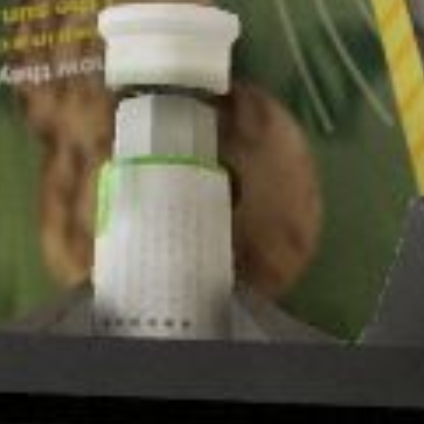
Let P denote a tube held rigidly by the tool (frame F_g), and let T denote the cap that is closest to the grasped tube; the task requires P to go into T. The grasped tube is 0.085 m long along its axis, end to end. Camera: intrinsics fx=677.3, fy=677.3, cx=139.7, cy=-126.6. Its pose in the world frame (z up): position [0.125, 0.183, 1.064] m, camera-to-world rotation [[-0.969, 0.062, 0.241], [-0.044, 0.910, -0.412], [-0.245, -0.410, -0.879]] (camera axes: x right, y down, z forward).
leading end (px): [165, 111]
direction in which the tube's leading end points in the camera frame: [0.04, -0.78, 0.62]
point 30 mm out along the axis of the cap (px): [163, 234]
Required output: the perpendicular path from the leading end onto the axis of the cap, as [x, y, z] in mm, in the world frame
[-1.1, 0.1, 3.7]
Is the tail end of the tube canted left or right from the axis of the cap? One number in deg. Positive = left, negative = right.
-1
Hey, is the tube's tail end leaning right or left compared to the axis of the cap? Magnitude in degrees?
right, 1 deg
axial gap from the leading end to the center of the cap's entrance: 4.6 mm
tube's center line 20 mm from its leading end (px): [163, 203]
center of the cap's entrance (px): [166, 90]
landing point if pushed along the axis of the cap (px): [165, 91]
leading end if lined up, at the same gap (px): [166, 110]
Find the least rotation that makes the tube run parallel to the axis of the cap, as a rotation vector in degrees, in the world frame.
[-15, 0, -4]
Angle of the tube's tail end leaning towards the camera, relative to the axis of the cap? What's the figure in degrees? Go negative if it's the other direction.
16
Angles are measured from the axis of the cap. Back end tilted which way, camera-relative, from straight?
Toward the camera.
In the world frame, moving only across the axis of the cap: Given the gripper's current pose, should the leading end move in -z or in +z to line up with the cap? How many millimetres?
Hard to tell from this view: somewhere between 3.0 mm -z and 13.0 mm +z. I'd look again from closer, or from another side.
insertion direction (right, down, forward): [0.04, -0.92, 0.38]
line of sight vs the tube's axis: 71 deg
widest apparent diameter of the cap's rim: 107 px
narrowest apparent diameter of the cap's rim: 10 px
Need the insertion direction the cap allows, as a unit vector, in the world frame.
[-0.01, -1.00, 0.03]
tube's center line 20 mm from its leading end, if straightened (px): [162, 205]
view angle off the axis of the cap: 85 deg
